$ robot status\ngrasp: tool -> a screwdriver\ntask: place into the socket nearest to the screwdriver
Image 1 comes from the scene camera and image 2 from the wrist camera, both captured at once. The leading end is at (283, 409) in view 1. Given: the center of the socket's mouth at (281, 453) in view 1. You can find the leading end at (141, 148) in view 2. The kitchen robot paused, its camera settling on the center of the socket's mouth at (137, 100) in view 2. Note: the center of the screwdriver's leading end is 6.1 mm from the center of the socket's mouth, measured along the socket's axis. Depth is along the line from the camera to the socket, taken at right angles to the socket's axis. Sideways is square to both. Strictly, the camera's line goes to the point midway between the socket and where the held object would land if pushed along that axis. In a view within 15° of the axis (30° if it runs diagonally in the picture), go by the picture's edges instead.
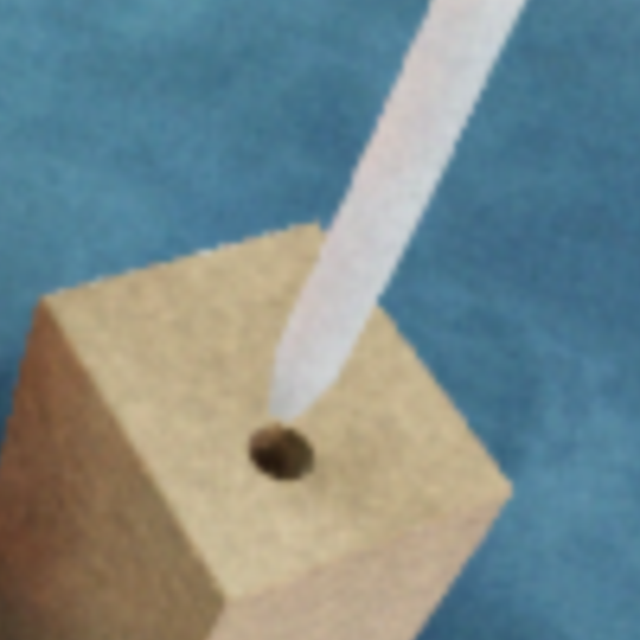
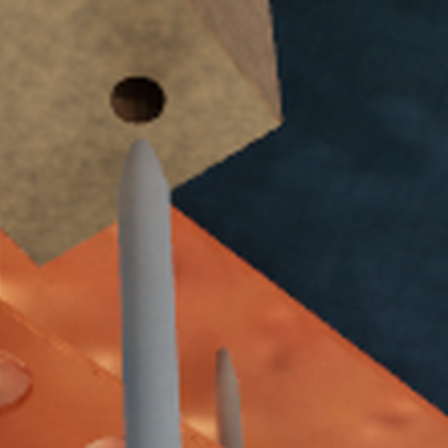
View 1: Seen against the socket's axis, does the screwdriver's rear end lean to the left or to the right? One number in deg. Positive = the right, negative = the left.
2

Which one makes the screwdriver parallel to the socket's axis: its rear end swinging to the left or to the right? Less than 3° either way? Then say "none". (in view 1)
none

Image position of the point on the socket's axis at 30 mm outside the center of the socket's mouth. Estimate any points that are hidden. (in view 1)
(385, 223)

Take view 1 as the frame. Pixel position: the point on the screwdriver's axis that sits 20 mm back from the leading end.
(359, 252)

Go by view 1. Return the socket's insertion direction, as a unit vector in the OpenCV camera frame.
[-0.14, 0.64, 0.75]

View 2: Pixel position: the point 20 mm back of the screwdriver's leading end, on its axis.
(146, 271)

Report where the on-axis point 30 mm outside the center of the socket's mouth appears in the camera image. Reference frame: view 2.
(149, 290)

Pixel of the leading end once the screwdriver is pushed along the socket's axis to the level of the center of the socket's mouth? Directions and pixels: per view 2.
(139, 112)

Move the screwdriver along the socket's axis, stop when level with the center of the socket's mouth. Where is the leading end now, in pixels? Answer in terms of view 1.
(264, 450)

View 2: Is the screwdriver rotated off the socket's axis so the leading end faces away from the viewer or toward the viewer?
Away

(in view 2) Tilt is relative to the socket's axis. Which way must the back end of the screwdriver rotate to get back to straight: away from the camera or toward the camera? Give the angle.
Away from the camera, 2°
